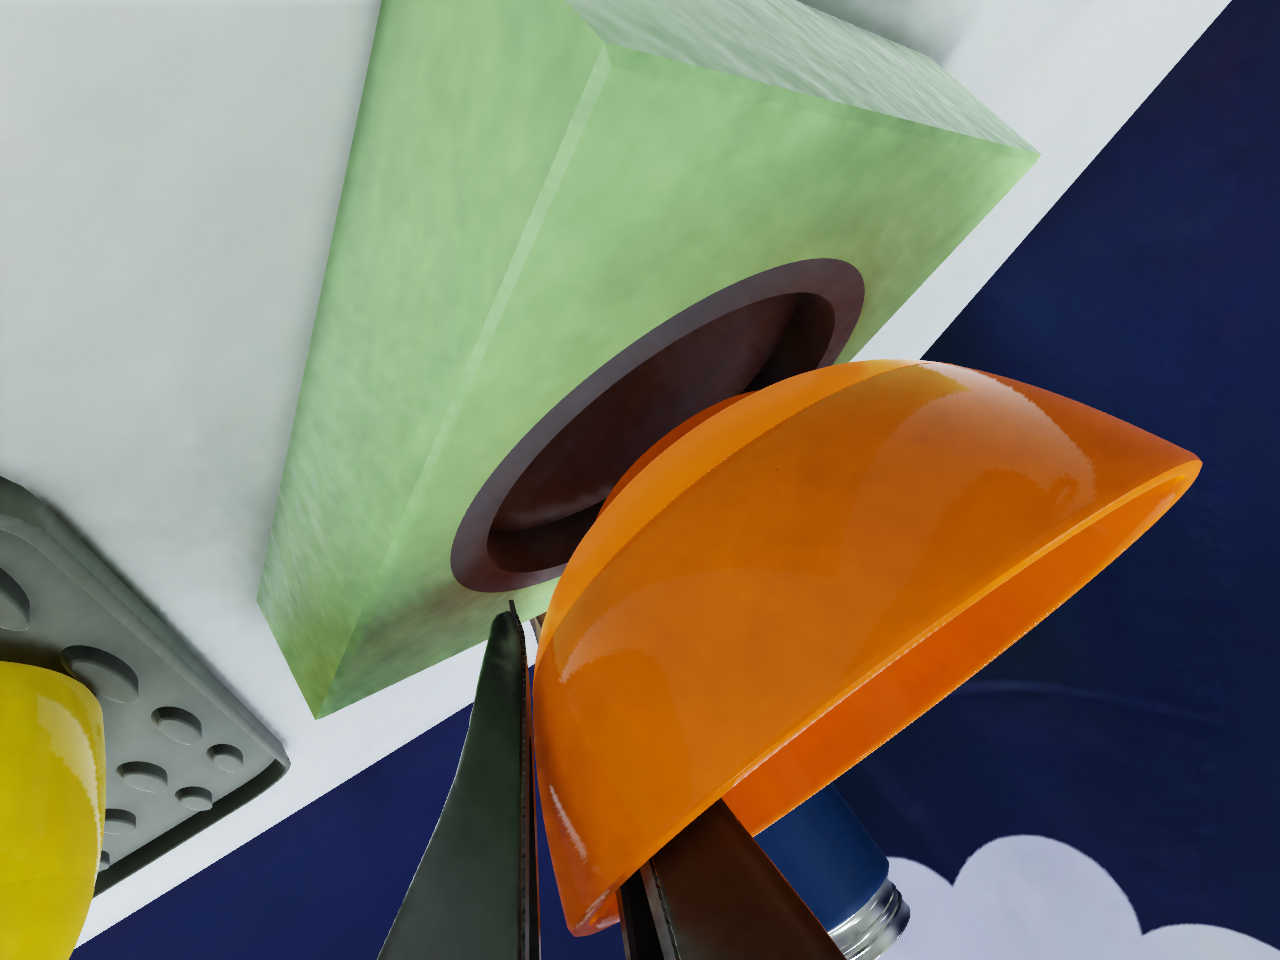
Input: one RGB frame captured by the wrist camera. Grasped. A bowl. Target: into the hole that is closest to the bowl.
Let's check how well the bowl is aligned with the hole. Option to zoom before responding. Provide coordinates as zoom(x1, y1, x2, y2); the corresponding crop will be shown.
zoom(260, 40, 1040, 820)
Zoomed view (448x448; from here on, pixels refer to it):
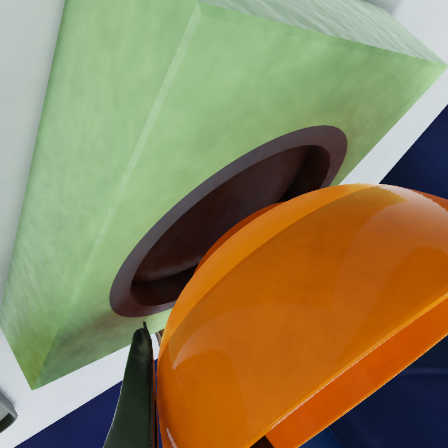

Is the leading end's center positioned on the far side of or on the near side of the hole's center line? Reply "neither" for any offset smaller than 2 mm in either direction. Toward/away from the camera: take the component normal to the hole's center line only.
Far side

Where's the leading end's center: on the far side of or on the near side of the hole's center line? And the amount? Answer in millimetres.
Far side, 4.1 mm

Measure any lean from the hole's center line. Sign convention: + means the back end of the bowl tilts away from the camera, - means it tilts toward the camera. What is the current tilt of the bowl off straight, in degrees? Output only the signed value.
-12

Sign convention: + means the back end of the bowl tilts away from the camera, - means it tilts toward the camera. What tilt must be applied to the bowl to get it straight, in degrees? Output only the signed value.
+12
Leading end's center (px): (254, 257)
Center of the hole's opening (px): (234, 235)
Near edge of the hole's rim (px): (204, 196)
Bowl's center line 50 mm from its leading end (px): (349, 377)
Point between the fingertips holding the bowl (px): (168, 336)
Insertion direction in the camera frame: [-0.57, -0.77, 0.29]
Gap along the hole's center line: 9.8 mm
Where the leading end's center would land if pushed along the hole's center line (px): (238, 236)
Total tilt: 12 deg
